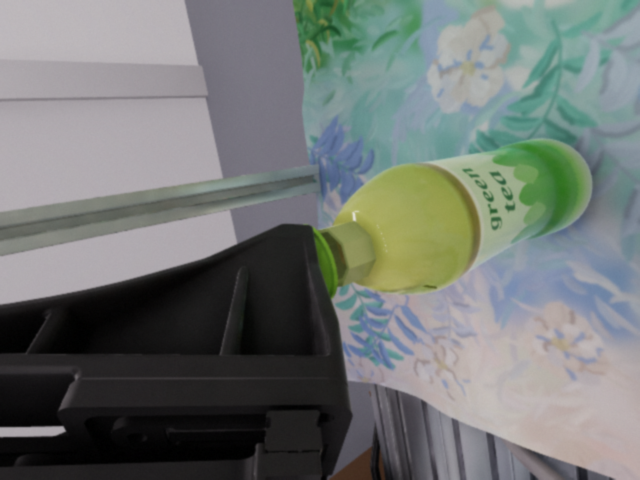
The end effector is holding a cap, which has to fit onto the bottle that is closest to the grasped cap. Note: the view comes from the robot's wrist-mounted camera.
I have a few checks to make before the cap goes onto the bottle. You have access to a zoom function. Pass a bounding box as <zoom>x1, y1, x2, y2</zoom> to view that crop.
<zoom>280, 220, 390, 330</zoom>
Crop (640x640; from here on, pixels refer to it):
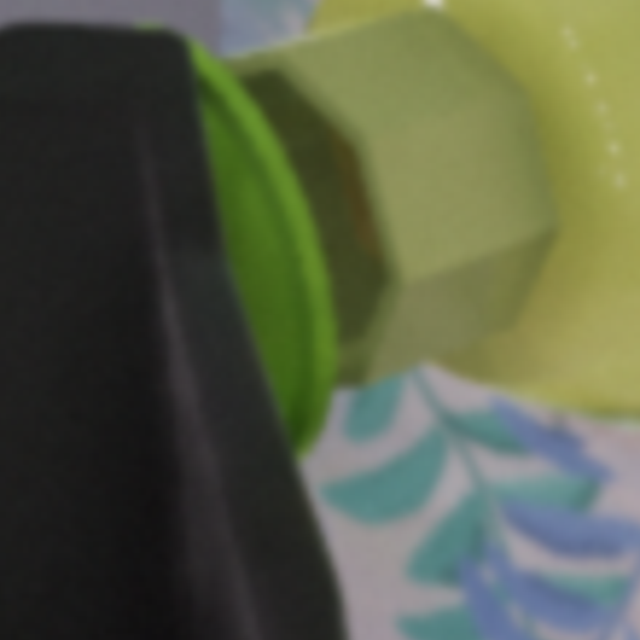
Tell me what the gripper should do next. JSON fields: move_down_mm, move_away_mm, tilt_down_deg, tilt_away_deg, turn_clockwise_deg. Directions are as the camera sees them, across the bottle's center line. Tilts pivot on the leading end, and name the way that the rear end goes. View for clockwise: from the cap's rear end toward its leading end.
{"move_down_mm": 0.0, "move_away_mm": 0.1, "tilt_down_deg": -1, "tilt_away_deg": -5, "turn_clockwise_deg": 0}
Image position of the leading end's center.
x=196, y=250
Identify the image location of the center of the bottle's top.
x=277, y=222
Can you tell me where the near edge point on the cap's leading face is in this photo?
x=311, y=211
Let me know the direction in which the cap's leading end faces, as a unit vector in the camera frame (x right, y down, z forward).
[0.83, -0.26, 0.50]
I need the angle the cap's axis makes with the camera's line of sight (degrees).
62 deg
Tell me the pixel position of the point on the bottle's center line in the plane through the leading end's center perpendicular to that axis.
x=195, y=249
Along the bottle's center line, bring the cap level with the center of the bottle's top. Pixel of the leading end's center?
x=279, y=222
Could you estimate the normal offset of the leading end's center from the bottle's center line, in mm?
0.1 mm
